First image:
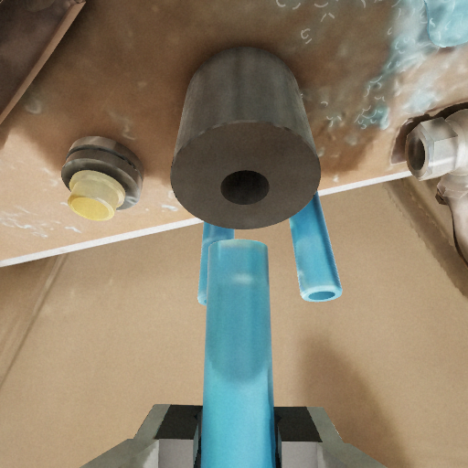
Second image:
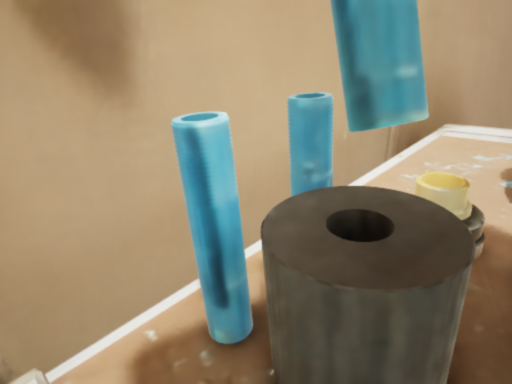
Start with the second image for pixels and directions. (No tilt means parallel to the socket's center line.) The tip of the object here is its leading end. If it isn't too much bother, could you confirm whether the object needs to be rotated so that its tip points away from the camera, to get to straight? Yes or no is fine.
Yes
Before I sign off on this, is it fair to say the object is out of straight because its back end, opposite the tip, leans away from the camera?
Yes
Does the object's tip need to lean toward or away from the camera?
It needs to lean away from the camera.
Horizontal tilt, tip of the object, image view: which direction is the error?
Right
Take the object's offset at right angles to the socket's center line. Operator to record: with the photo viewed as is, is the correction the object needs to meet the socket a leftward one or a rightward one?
Leftward
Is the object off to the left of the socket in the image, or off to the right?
It's off to the right.
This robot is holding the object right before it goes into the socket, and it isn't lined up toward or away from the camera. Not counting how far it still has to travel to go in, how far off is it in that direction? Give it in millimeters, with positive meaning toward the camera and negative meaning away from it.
+1.7 mm
